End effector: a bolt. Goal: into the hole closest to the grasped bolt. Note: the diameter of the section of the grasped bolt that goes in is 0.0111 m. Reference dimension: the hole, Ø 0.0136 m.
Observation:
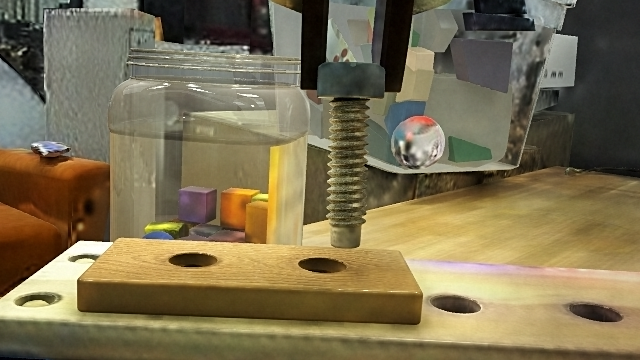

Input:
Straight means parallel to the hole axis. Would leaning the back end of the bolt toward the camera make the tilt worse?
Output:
No
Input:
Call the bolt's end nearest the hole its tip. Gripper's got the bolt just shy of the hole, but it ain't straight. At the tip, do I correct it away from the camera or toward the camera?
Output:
Away
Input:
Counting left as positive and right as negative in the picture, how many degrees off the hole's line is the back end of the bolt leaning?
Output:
2°
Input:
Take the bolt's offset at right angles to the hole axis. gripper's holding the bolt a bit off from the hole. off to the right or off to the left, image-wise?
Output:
to the right
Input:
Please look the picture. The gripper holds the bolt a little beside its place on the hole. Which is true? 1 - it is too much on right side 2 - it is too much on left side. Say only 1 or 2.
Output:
1
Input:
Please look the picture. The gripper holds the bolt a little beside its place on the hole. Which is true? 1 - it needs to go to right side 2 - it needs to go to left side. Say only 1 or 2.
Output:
2
